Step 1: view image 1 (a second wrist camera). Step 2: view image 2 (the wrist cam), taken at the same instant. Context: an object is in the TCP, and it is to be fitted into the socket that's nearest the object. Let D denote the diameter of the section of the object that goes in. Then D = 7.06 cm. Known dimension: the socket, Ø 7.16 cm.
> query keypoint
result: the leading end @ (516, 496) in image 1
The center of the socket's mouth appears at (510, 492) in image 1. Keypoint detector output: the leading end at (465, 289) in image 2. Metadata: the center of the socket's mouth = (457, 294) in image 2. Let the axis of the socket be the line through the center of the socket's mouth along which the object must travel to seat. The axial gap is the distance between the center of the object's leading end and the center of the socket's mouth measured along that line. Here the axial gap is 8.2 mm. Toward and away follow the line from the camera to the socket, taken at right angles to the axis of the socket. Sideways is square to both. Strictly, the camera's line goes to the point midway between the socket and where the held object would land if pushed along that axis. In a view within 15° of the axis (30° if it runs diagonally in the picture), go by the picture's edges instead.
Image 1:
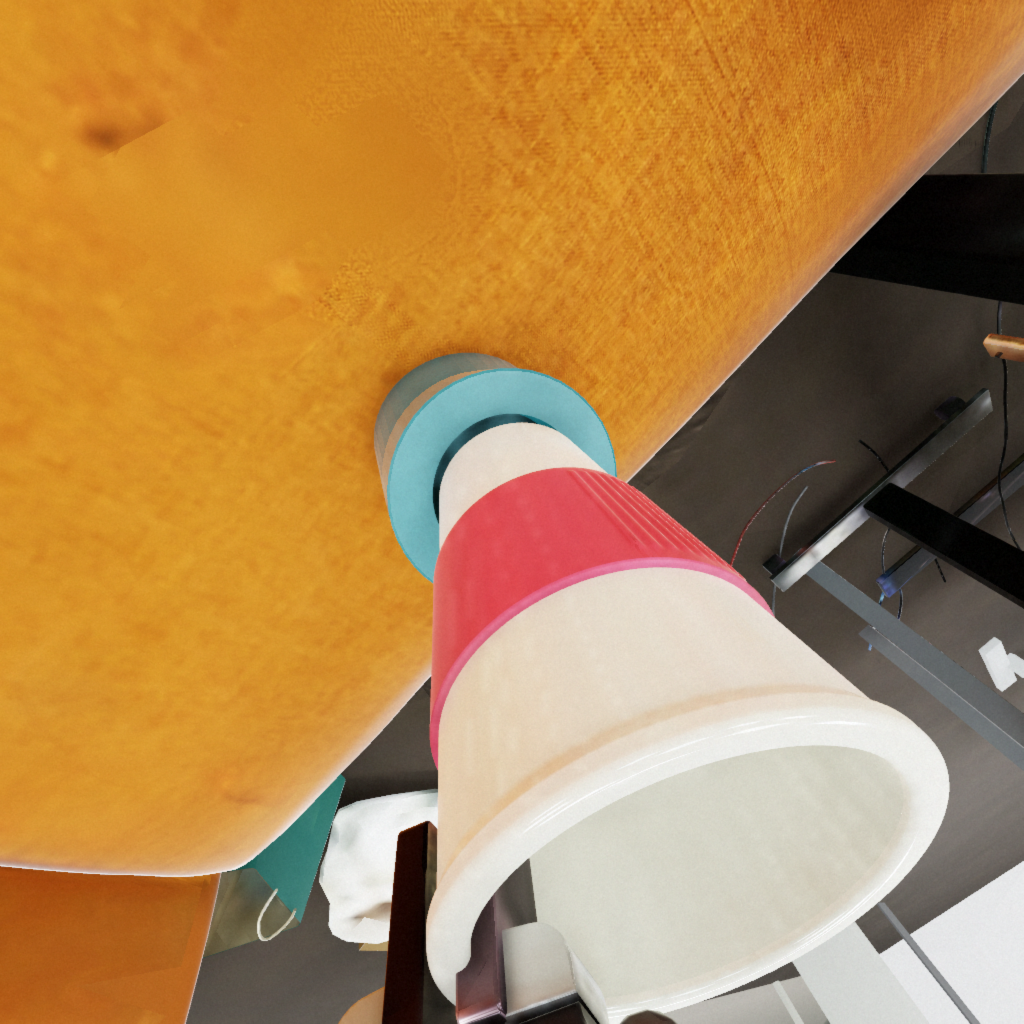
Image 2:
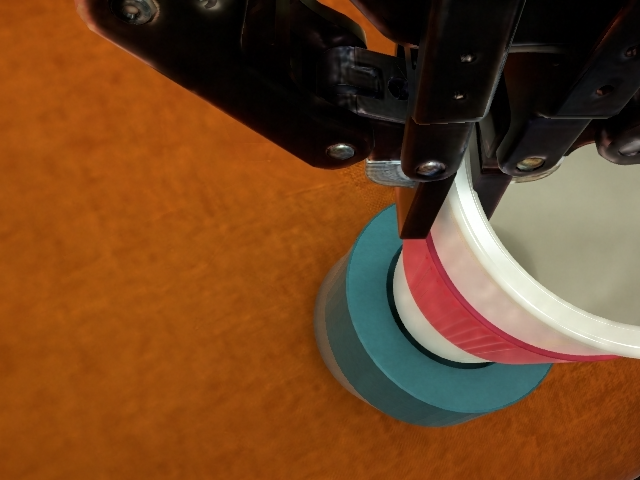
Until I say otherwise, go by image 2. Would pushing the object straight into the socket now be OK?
Not yet. Tilt the object's rear end 14 degrees further from the camera, pivoting on its leading end. Then push it straight in.
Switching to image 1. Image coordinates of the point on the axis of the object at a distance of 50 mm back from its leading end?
(543, 556)
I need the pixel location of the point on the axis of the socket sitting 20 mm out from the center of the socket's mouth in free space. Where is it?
(524, 502)
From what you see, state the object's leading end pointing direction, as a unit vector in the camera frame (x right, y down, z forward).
[-0.18, -0.46, 0.87]
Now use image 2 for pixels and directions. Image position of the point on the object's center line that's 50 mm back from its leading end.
(497, 264)
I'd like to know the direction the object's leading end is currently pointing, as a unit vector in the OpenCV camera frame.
[-0.03, 0.27, 0.96]
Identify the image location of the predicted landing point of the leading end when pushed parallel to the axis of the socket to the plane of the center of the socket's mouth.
(458, 295)
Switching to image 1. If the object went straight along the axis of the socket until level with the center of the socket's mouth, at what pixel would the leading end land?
(510, 492)
